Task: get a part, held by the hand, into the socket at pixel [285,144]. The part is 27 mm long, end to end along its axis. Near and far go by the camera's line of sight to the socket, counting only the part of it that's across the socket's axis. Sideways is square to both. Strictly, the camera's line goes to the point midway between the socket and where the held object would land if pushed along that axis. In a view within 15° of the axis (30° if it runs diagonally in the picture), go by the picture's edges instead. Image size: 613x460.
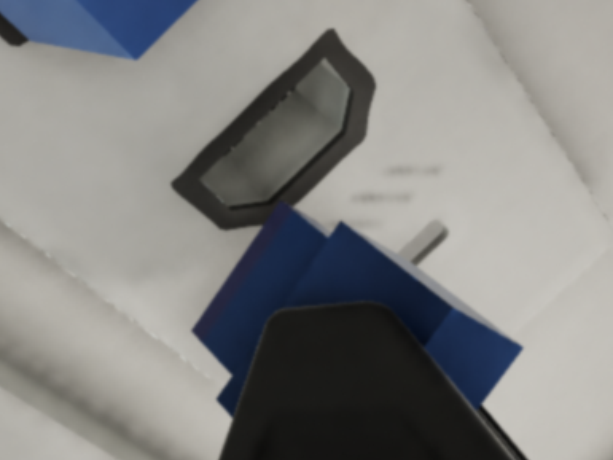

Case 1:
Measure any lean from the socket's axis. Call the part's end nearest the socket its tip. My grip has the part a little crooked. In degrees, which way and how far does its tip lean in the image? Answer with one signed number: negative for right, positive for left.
5.6°
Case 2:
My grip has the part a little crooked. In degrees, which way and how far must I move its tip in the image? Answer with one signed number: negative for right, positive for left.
-5.6°
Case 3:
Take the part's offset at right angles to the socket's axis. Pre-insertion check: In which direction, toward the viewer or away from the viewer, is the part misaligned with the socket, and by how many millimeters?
Away from the viewer, 4 mm
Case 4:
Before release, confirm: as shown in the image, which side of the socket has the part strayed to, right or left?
Left
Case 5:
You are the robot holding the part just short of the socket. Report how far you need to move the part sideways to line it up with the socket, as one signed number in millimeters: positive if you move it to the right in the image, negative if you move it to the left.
+12 mm
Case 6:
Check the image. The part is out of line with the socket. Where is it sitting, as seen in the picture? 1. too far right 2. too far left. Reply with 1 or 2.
2
